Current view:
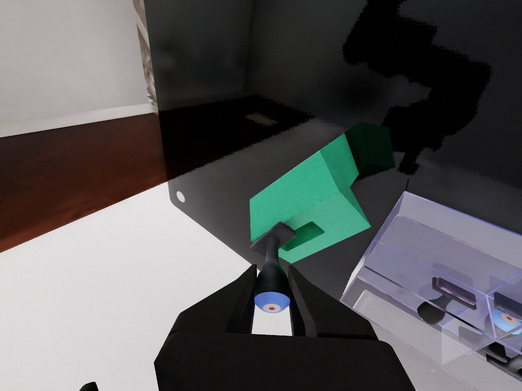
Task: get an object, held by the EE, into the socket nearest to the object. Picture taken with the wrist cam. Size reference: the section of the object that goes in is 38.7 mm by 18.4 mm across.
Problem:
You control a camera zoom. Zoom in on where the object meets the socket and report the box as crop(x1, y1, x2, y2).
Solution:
crop(180, 140, 370, 330)
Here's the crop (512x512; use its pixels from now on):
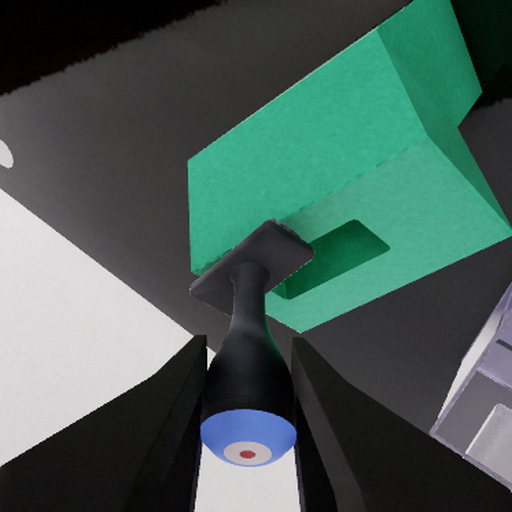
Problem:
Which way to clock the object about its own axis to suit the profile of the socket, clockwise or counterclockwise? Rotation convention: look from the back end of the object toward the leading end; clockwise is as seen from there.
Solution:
Clockwise
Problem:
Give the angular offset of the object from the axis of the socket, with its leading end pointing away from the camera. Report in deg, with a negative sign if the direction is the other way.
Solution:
9
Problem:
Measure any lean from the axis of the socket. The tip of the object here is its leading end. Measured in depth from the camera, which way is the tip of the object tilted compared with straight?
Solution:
Away from the camera
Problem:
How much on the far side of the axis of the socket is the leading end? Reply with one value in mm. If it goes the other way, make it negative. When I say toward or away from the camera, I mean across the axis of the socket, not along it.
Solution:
-16.1
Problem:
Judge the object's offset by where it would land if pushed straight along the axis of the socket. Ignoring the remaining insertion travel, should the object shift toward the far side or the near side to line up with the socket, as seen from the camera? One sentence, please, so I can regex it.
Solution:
It should shift toward the far side.
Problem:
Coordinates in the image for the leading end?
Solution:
(250, 254)
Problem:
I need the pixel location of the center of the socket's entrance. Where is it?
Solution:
(318, 262)
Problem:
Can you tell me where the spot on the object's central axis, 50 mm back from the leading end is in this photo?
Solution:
(248, 409)
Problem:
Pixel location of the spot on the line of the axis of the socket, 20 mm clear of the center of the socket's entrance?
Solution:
(330, 317)
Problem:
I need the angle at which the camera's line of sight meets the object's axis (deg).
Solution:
47°
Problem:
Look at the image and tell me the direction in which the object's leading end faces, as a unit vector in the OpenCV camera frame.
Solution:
[0.06, -0.59, 0.80]
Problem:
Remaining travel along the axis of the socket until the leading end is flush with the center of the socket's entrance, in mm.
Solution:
3.9 mm
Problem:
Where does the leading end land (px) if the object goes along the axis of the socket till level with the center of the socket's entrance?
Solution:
(248, 244)
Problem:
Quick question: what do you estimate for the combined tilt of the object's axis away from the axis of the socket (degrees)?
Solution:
10°
